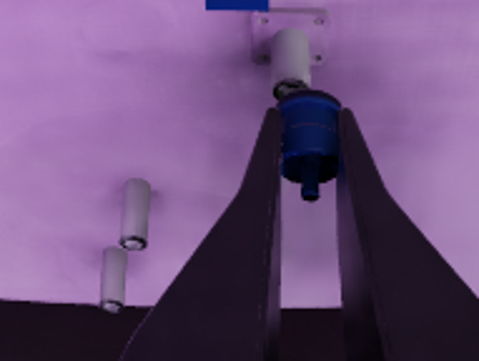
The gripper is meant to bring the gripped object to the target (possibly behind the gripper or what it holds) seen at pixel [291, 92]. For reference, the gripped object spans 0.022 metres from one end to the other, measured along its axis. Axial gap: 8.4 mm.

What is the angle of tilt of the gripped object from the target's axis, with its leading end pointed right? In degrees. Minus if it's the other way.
0.9

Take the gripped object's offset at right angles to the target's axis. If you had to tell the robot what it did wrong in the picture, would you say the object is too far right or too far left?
I'd say it's too far right.

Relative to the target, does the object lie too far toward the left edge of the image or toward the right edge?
It lies too far toward the right edge.
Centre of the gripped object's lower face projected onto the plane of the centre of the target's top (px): (307, 77)
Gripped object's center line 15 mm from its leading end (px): (309, 168)
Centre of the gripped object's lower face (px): (308, 108)

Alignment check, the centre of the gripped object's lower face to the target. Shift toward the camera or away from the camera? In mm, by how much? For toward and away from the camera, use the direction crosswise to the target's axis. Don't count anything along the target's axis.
5 mm away

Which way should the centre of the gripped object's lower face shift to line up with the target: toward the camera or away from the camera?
Away
